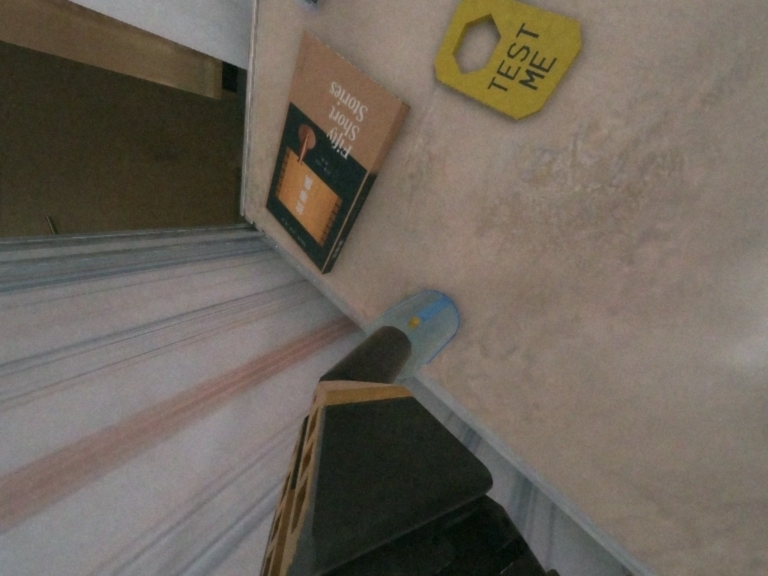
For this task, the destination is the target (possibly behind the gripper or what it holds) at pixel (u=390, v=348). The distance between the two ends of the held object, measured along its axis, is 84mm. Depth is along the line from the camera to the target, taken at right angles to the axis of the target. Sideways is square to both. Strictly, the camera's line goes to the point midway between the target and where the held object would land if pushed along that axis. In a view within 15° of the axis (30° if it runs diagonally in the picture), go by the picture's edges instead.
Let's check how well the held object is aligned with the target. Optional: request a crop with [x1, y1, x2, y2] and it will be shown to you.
[310, 290, 450, 430]
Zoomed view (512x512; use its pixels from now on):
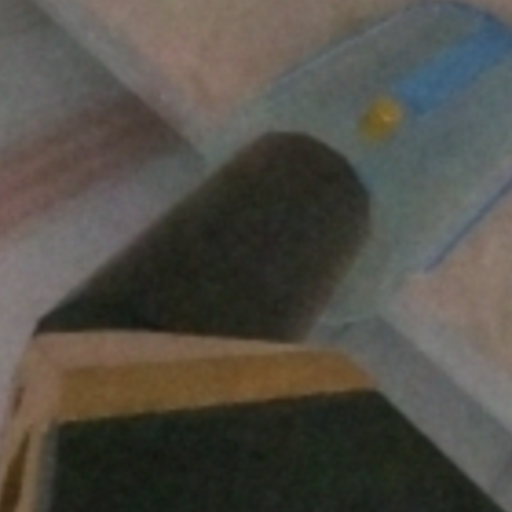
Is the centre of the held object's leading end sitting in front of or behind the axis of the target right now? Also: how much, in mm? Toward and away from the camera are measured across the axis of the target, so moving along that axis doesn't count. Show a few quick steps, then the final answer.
Leading end at (294, 207), target at (294, 214)
Gap along the axis ≈ 5.4 mm
Pushed straight in, it lands at (309, 196)
Its miss has a component of 23.1 px toward the viewer
Scale that way ≈ 3.42 px/mm
Offset = 23.1 / 3.42 = 6.8 mm
Final answer: In front, 6.8 mm
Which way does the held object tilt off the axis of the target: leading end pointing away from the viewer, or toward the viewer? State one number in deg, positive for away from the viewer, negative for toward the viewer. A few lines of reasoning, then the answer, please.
If it were straight, the held object would be seen about 45° from end-on
It's seen about 32° from end-on
Its rear end leans 45 - 32 = 13° toward the viewer, so its leading end points away from the viewer
Final answer: 13
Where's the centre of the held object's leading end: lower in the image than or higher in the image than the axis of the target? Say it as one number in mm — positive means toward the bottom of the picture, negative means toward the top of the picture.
-1.2
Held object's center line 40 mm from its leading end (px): (208, 306)
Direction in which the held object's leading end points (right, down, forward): [0.37, -0.20, 0.91]
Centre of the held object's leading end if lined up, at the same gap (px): (279, 226)
